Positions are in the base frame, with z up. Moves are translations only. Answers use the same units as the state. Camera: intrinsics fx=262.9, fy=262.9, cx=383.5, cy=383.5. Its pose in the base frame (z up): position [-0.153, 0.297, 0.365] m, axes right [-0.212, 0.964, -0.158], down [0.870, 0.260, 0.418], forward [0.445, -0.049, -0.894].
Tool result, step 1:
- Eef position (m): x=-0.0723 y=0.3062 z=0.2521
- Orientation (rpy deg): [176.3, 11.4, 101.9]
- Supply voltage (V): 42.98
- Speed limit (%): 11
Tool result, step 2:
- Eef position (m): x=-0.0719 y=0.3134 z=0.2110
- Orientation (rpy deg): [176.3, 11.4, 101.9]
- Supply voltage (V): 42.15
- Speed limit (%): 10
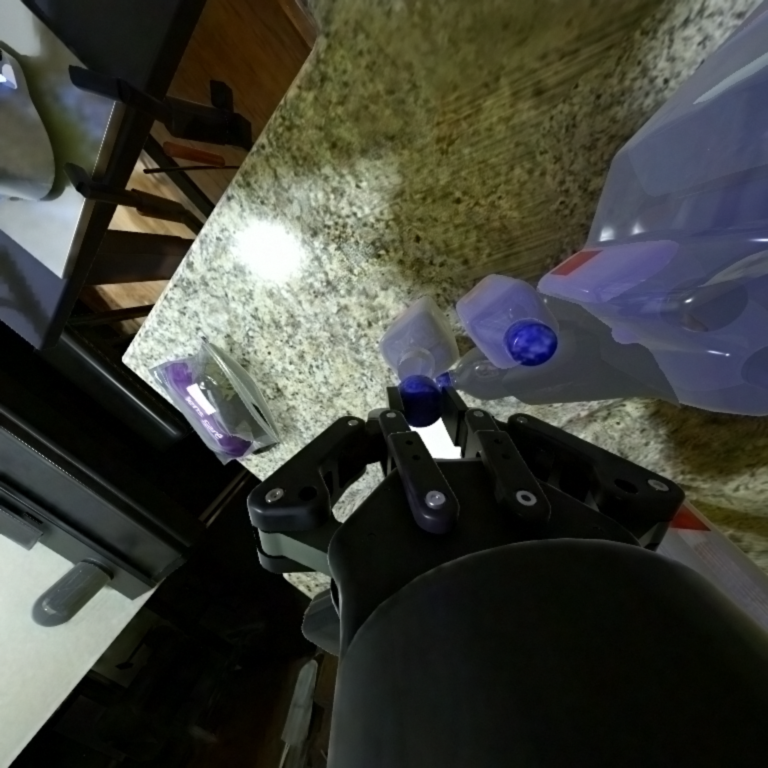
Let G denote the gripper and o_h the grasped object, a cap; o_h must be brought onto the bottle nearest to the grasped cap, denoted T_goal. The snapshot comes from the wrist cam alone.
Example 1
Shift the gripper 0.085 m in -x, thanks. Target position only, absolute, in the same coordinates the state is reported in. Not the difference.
x=-0.1569 y=0.3134 z=0.2110

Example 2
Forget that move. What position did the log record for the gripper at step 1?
x=-0.0723 y=0.3062 z=0.2521
